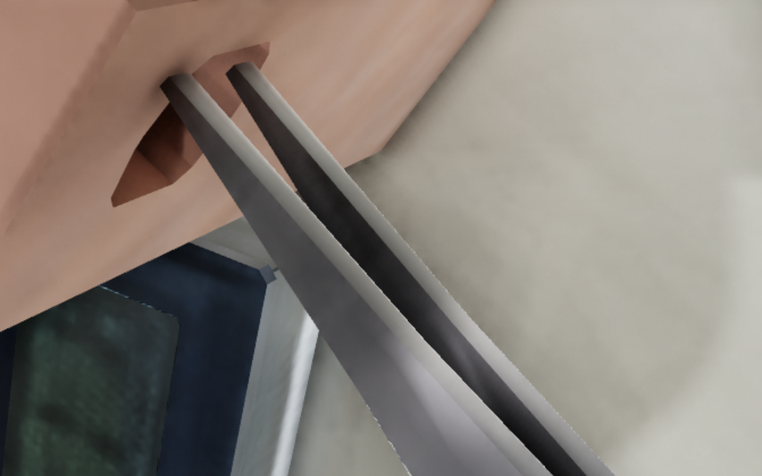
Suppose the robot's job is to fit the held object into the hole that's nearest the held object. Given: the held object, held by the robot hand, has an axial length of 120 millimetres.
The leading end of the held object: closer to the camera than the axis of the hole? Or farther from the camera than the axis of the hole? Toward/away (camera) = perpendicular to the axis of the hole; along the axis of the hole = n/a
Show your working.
Leading end at (207, 73), hole at (191, 124)
Gap along the axis ≈ 0.3 mm
Pushed straight in, it lands at (203, 68)
Its miss has a component of 29.4 px closer to the camera
Scale that way ≈ 5.88 px/mm
Offset = 29.4 / 5.88 = 5.0 mm
So: closer
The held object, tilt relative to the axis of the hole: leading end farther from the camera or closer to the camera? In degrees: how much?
1 degree closer
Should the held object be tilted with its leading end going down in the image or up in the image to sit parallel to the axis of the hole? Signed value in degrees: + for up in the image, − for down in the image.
-10
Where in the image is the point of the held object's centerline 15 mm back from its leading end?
(380, 306)
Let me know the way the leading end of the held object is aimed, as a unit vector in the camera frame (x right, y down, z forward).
[-0.59, -0.80, 0.02]
